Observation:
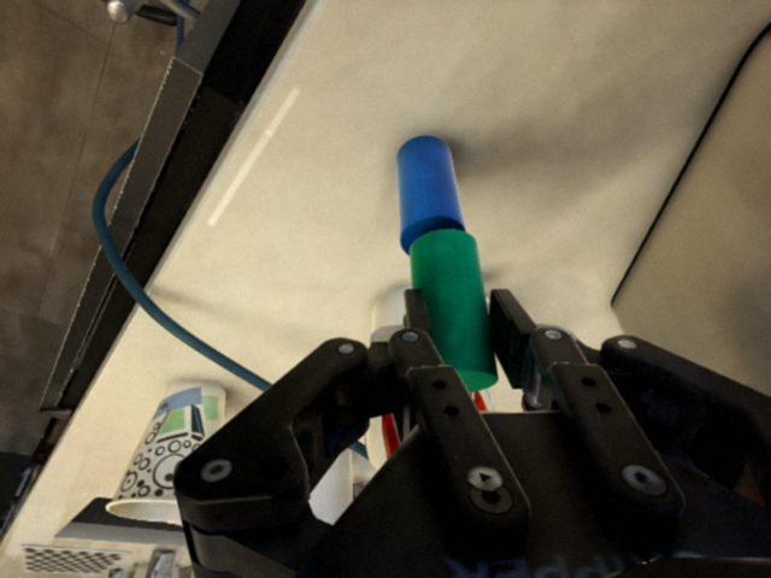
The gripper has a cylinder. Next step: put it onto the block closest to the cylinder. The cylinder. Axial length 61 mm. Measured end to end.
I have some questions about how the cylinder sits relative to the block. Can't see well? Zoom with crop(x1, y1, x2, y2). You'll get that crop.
crop(270, 180, 540, 450)
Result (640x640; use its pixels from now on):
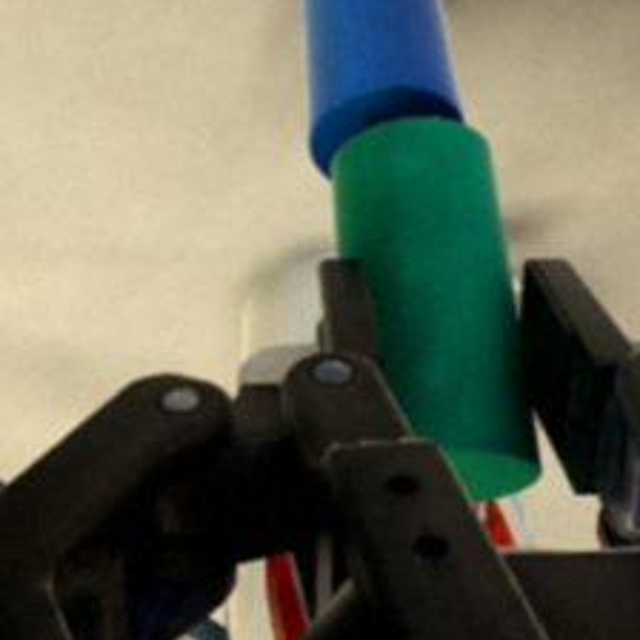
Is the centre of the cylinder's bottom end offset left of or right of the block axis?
right
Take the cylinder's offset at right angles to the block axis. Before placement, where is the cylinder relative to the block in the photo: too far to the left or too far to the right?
It's too far to the right.
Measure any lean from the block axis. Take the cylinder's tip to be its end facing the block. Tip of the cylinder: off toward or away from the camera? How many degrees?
Toward, 10°
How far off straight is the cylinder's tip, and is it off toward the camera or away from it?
10°, toward the camera
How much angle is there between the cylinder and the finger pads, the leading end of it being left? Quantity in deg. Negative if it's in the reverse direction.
1
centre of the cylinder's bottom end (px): (410, 163)
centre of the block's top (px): (387, 144)
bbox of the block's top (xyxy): [308, 86, 466, 196]
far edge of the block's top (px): (394, 196)
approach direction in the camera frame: [-0.02, -0.79, 0.62]
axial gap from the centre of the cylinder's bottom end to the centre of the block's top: 0.53 cm
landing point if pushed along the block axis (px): (407, 142)
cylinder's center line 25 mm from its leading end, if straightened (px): (425, 269)
